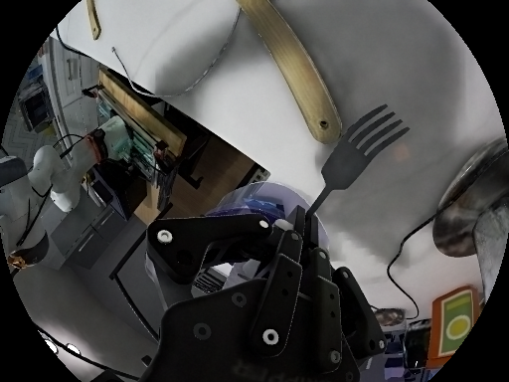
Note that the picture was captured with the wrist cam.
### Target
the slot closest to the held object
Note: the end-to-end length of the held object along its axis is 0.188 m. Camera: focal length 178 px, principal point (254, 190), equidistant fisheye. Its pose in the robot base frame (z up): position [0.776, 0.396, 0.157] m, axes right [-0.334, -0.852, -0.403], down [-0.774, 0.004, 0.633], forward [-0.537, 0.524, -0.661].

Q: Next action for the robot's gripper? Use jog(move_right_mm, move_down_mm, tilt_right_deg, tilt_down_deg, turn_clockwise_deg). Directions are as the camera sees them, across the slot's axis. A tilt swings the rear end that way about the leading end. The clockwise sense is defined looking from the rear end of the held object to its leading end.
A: jog(-0.3, 4.3, -14, 13, 0)
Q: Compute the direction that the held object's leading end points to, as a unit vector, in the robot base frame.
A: [-0.68, 0.66, 0.31]
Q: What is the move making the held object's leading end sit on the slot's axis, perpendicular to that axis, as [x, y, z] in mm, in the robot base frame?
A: [-0.9, -1.2, 4.0]
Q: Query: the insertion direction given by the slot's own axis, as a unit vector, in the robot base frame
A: [-0.80, 0.59, 0.00]
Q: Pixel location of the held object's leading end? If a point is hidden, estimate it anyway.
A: (248, 274)
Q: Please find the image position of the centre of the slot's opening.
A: (247, 278)
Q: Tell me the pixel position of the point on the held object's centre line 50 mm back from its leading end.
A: (273, 250)
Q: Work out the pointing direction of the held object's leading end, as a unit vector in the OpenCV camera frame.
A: [-0.46, 0.73, 0.50]
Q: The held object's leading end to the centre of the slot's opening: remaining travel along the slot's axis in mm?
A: Can't tell exactly at this size: roughly 0 to 10 mm. A closer look would help.
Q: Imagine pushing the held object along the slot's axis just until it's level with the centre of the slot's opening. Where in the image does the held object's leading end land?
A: (247, 275)
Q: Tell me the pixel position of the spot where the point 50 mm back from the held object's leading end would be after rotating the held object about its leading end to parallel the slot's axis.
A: (260, 261)
